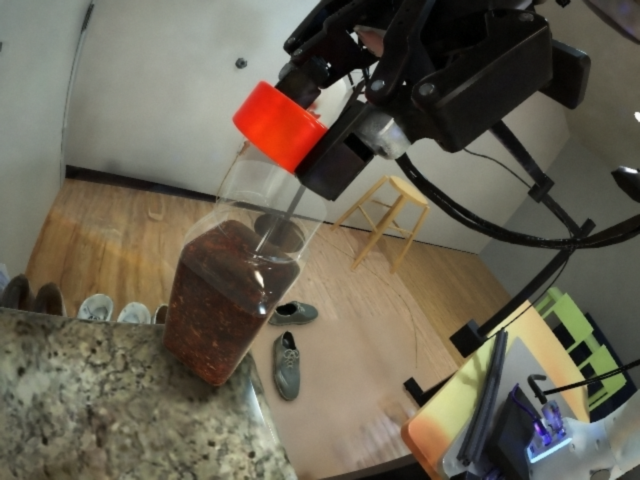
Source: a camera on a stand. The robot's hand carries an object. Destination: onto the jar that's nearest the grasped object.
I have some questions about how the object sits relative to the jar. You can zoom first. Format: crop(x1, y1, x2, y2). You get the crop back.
crop(140, 60, 360, 280)
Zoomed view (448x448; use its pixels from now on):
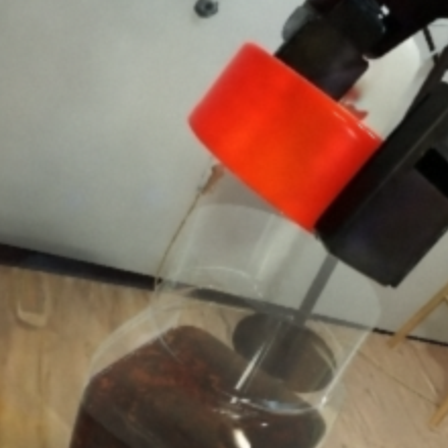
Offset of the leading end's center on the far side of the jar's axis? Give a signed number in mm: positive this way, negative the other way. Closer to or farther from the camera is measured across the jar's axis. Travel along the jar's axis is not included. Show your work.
Leading end at [286, 188], jar at [286, 261]
Gap along the axis ≈ 14.0 mm
Pushed straight on, it lands at [261, 238]
Its miss has a component of 9.9 px away from the camera
Scale that way ≈ 1.76 px/mm
Offset = 9.9 / 1.76 = 5.6 mm
Answer: +5.6
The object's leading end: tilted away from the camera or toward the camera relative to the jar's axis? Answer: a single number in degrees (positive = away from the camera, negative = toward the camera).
-9
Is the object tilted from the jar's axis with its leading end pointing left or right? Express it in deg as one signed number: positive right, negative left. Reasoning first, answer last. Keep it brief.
Leading end at [286, 188]
20 mm back along its center line: [341, 119]
If it were straight, that would be at [327, 112]
The difference has a component of 16.1 px right
At about 4.52 px/mm, that's 16.1 / 4.52 = 3.6 mm
Its rear end leans asin(3.6 / 20) = 10° that way, so its leading end points left
Answer: -10
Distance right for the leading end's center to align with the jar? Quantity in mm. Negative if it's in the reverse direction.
+7.8
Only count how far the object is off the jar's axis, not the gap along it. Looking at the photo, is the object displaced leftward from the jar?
Yes
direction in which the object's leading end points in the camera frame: [-0.63, 0.71, 0.31]
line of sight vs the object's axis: 81 degrees
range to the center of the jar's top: 13.6 cm
